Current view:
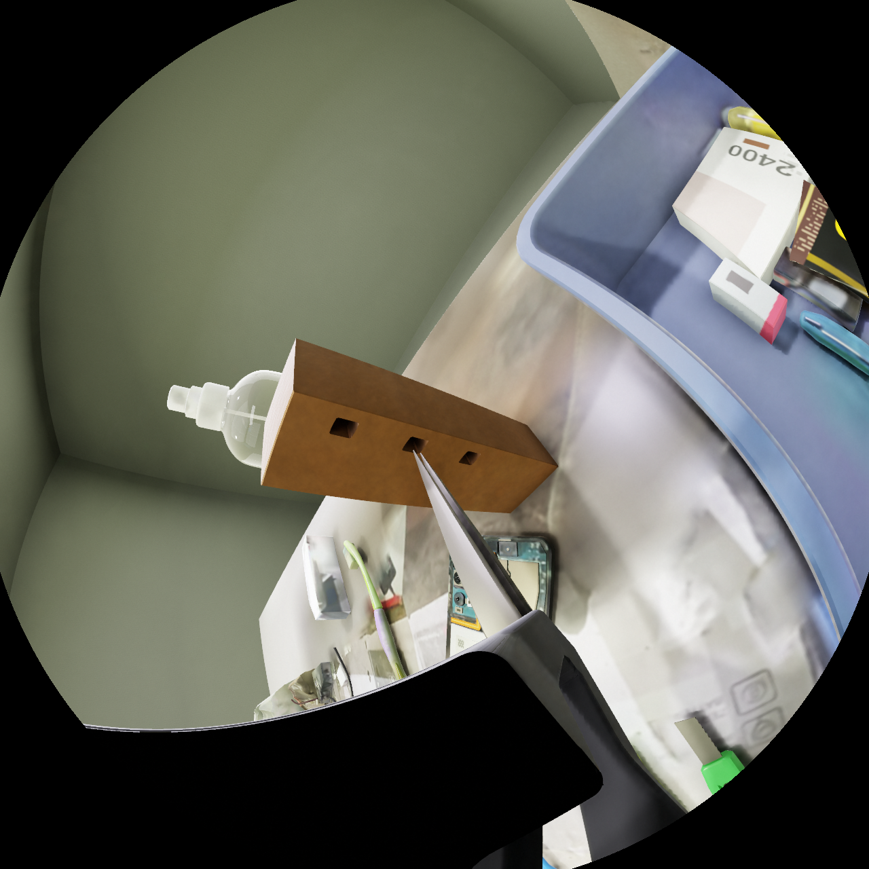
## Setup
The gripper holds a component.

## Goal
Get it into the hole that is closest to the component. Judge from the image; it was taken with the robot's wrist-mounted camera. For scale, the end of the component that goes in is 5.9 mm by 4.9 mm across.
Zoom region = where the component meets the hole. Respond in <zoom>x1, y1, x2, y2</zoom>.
<zoom>340, 430, 500, 590</zoom>
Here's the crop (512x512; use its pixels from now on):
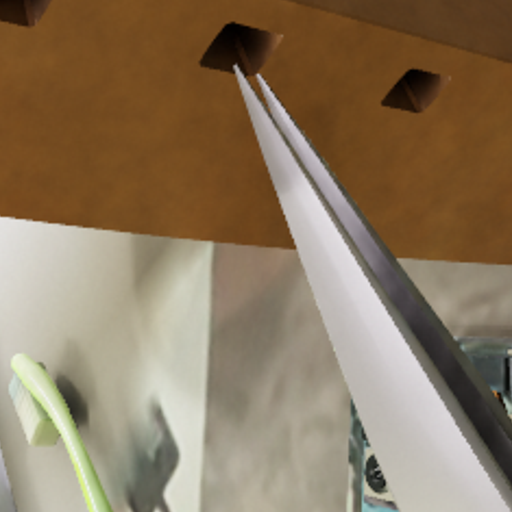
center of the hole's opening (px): (240, 50)
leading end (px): (247, 70)
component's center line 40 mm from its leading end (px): (442, 437)
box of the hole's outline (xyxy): [195, 20, 285, 78]
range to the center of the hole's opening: 10.0 cm
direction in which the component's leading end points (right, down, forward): [-0.38, -0.63, 0.68]
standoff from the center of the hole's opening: 5.0 mm
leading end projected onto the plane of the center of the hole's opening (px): (232, 34)
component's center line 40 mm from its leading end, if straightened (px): (415, 454)
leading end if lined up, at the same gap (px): (256, 86)
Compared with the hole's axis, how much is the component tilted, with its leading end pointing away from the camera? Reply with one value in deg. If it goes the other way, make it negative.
1.3
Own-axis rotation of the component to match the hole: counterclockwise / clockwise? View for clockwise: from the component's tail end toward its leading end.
counterclockwise
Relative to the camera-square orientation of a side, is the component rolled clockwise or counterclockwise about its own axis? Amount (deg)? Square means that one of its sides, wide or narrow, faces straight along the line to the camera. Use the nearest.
counterclockwise, 29.7°
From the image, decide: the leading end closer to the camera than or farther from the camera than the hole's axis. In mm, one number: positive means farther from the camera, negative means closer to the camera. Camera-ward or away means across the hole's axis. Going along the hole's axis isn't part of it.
-2.7
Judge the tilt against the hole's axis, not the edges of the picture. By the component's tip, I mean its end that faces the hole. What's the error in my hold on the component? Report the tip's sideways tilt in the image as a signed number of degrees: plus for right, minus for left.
-3.2°
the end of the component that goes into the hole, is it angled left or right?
left
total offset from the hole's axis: 2.7 mm
